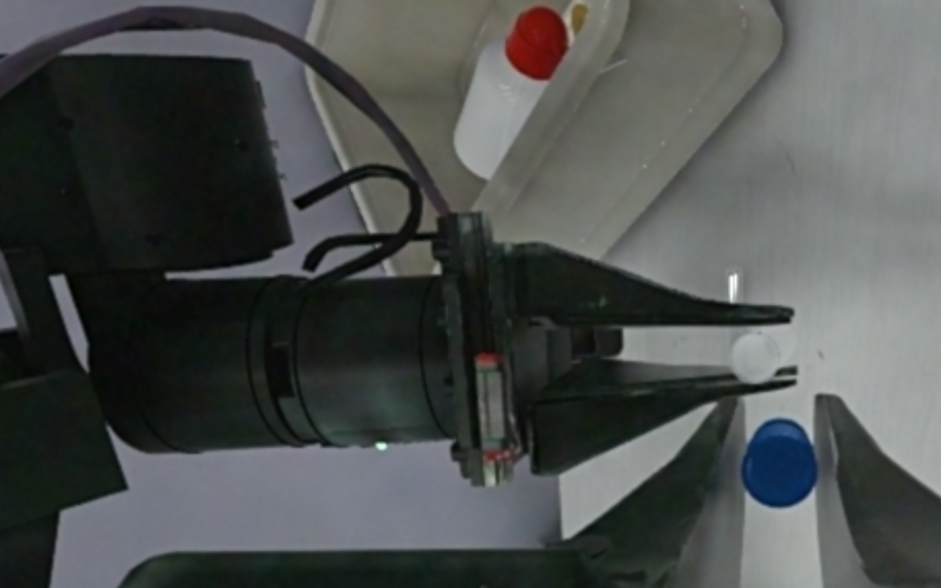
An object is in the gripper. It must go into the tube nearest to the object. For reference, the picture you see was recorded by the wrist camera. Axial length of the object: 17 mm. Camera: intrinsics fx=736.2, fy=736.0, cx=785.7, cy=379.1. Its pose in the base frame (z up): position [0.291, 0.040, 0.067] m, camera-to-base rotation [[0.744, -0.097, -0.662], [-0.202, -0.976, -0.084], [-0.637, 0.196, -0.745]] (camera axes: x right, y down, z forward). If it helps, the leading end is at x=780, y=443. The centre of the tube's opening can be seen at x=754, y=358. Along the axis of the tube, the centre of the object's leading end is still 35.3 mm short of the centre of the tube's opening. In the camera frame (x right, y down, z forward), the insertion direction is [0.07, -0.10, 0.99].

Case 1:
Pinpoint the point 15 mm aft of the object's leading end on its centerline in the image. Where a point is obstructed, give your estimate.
x=779, y=469

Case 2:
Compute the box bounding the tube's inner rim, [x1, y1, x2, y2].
[730, 333, 778, 382]

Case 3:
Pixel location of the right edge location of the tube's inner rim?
x=778, y=358

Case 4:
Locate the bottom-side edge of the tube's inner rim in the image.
x=754, y=382

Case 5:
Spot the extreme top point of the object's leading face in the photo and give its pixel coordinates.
x=780, y=415

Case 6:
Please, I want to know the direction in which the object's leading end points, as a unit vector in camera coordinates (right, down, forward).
[0.01, -0.20, 0.98]

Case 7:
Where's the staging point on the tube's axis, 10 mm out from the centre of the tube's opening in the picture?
x=749, y=361

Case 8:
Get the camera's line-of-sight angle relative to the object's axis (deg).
17°

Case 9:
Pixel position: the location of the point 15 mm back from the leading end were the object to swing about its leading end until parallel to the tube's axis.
x=773, y=460

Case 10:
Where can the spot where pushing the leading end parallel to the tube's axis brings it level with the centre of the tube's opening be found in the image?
x=793, y=415

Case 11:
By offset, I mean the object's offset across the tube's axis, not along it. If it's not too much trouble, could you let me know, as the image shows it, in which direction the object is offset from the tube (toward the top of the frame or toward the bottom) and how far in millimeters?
Toward the bottom of the frame, 13.7 mm

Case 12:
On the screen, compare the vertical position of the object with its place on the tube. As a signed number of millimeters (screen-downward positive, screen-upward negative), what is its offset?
+13.7 mm

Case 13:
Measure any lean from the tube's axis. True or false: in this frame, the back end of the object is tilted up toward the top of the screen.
False

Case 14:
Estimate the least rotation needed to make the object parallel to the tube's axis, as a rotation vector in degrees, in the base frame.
[-5, -3, 4]

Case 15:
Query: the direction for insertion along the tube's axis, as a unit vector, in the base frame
[-0.59, 0.00, -0.81]
